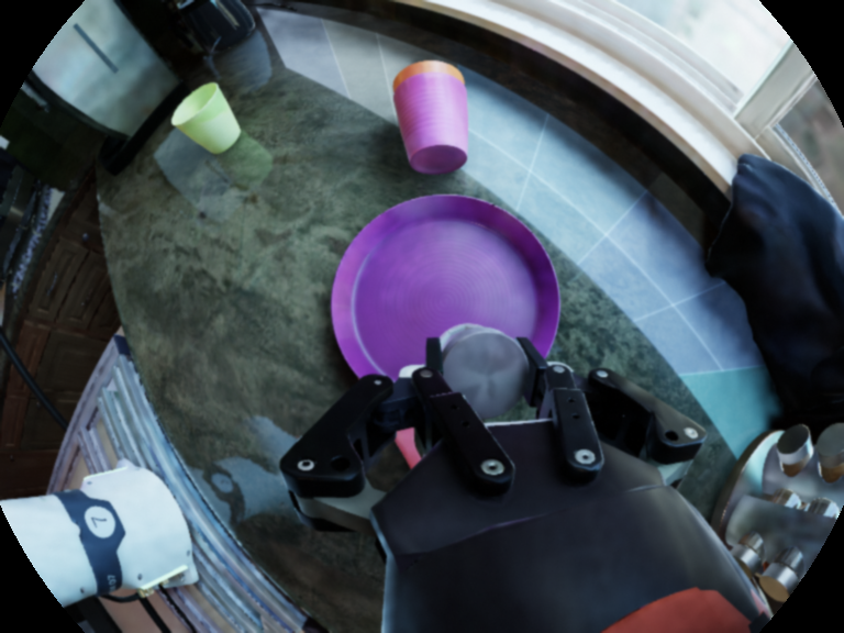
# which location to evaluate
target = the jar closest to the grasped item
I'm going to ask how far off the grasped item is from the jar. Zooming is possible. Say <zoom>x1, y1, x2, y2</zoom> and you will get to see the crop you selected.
<zoom>380, 280, 520, 420</zoom>
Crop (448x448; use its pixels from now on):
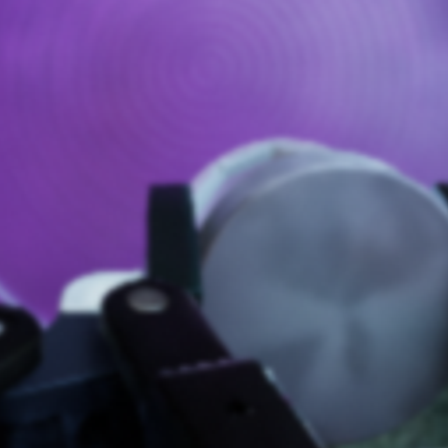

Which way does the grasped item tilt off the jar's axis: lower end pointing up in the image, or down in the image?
up

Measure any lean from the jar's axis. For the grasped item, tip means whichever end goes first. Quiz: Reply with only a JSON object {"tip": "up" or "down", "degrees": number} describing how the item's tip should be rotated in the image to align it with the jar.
{"tip": "down", "degrees": 16.9}
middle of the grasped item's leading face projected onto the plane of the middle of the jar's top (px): (316, 287)
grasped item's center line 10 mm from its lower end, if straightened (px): (327, 282)
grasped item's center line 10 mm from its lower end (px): (332, 301)
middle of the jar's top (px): (288, 250)

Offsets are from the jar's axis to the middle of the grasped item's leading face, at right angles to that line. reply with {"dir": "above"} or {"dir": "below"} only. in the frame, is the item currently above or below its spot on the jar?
{"dir": "below"}

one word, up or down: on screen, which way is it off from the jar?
down

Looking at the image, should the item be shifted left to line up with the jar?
Yes
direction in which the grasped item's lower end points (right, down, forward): [0.00, -0.09, 1.00]
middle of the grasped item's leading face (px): (321, 285)
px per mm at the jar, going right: 6.0

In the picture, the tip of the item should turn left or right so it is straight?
right
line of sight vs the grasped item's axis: 17.7°
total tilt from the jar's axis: 17.6°
